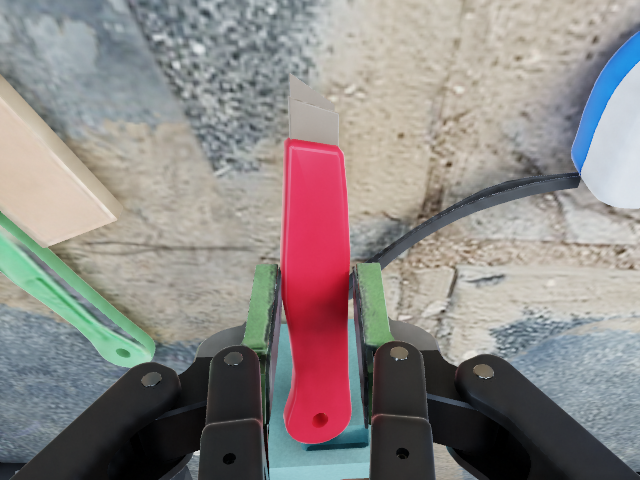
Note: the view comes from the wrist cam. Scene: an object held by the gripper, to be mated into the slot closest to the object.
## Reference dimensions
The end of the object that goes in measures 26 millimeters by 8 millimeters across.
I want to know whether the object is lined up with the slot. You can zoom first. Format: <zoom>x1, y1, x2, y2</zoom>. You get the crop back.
<zoom>150, 210, 420, 480</zoom>
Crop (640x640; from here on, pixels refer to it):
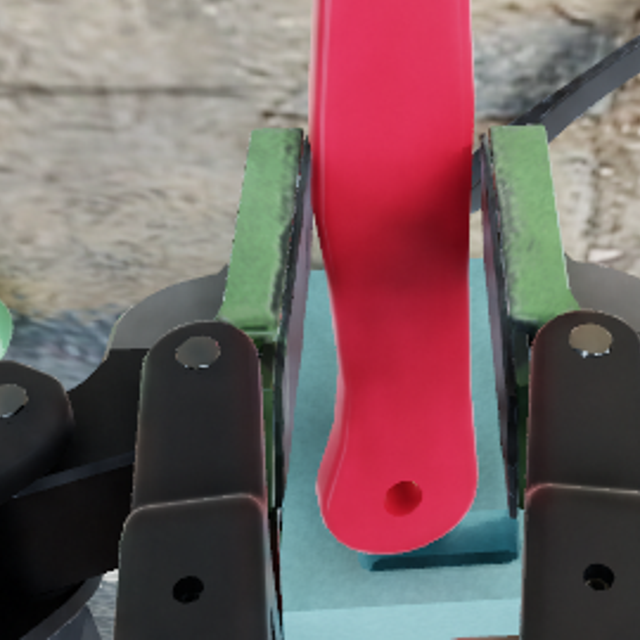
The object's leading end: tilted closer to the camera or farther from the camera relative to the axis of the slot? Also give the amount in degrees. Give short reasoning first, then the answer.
If it were straight, the object would be seen about 26° from end-on
It's seen about 39° from end-on
Its back end leans 39 - 26 = 13° farther from the camera, so its leading end points closer to the camera
Answer: 13° closer
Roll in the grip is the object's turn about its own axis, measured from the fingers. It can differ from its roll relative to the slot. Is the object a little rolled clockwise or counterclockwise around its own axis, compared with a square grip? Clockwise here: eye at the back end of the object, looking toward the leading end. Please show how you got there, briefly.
Across its leading end, its midline runs from [363, 545] to [432, 531]
Square in the fingers, that would run from [362, 539] to [433, 537]
So it's rolled about 13° counterclockwise
Answer: Counterclockwise
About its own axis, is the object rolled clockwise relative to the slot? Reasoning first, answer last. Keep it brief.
Across its leading end, its midline runs from [363, 545] to [432, 531]
Matched to the slot, that would run from [362, 538] to [433, 537]
So it's rolled about 13° counterclockwise
Answer: No
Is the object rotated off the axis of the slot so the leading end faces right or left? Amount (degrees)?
7° left
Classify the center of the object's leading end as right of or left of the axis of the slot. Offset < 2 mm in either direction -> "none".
Left
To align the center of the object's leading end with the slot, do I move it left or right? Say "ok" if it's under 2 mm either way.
Right
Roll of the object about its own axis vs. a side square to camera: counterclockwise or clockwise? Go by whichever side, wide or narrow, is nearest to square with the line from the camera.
Counterclockwise
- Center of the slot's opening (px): [438, 540]
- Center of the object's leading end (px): [398, 538]
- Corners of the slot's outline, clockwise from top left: [358, 518], [517, 508], [522, 562], [358, 572]
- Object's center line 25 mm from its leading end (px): [395, 430]
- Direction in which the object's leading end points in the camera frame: [0.02, 0.87, 0.49]
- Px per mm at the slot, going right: 5.9
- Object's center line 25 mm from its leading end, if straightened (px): [381, 464]
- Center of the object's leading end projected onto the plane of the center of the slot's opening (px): [400, 546]
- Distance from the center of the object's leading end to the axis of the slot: 6.6 mm
